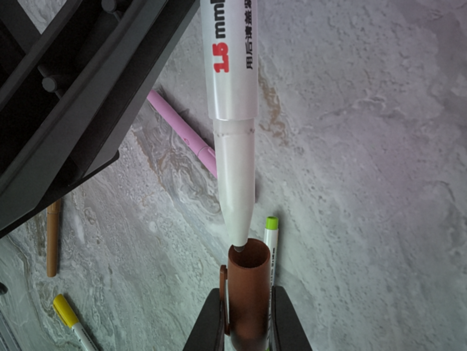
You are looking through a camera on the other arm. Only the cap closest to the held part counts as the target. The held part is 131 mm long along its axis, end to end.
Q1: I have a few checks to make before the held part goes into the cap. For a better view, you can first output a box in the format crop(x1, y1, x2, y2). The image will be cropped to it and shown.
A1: crop(120, 150, 310, 340)
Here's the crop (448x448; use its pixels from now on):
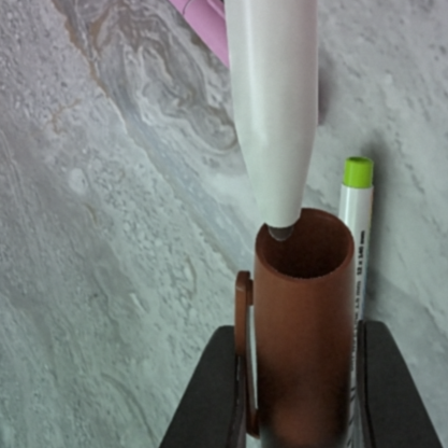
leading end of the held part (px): (281, 238)
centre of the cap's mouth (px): (304, 242)
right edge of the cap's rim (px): (349, 242)
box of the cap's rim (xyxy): [261, 211, 348, 277]
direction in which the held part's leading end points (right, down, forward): [0.05, 0.94, 0.34]
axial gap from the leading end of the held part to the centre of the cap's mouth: 4.9 mm
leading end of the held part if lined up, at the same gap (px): (304, 210)
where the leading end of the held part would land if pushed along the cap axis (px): (282, 271)
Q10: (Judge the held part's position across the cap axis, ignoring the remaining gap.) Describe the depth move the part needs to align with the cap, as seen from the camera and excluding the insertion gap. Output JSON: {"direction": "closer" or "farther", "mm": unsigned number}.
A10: {"direction": "farther", "mm": 3.9}
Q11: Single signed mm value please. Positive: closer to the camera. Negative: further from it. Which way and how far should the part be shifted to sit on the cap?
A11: -3.9
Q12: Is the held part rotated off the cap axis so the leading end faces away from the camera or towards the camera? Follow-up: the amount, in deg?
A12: towards, 14°
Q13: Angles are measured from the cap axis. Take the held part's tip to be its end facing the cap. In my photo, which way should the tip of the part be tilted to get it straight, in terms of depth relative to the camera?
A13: Away from the camera
